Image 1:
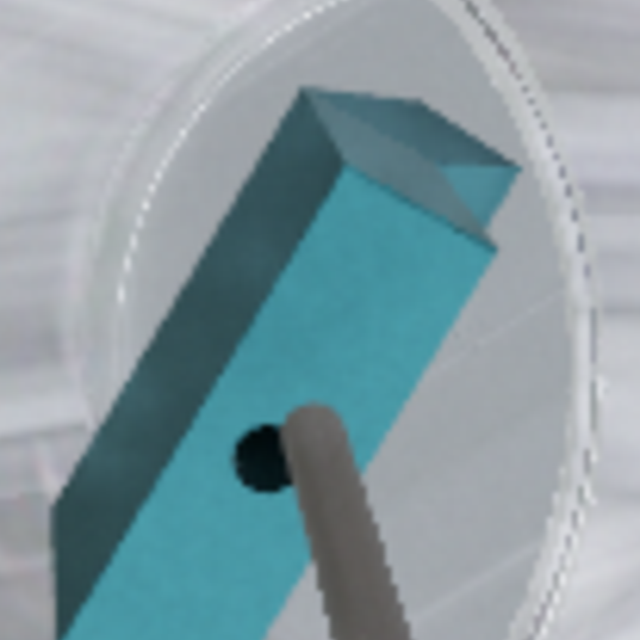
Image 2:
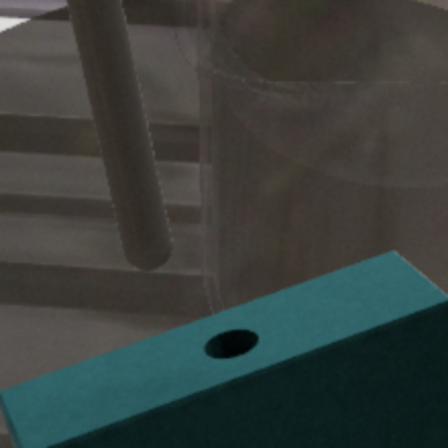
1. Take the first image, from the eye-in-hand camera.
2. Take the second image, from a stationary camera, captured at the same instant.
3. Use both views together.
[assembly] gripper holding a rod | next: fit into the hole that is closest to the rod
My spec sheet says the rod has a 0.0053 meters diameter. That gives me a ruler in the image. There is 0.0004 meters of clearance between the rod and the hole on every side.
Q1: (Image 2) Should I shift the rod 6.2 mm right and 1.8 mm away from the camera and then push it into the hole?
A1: Not yet. Swing the rod's tail end 2° left and 2° towards the camera, pivoting on its leading end. Then make that move, and guide it straight in.
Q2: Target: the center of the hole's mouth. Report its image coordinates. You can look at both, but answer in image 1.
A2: (268, 459)
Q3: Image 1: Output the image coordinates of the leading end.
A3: (310, 425)
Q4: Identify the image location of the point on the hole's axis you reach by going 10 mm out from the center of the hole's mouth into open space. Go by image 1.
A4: (276, 487)
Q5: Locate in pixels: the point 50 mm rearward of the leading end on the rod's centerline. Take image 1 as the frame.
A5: (369, 630)
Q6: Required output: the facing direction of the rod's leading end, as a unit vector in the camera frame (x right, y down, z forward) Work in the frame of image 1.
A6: [-0.16, -0.24, 0.96]
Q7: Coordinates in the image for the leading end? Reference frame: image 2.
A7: (152, 268)
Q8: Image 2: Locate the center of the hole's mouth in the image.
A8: (231, 343)
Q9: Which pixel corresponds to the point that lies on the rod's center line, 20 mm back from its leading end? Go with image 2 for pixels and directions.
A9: (114, 91)
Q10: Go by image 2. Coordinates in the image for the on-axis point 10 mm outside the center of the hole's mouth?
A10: (211, 264)
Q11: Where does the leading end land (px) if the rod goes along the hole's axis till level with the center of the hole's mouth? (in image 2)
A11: (178, 365)
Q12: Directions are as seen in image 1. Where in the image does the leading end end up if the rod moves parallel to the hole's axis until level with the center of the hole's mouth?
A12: (299, 393)
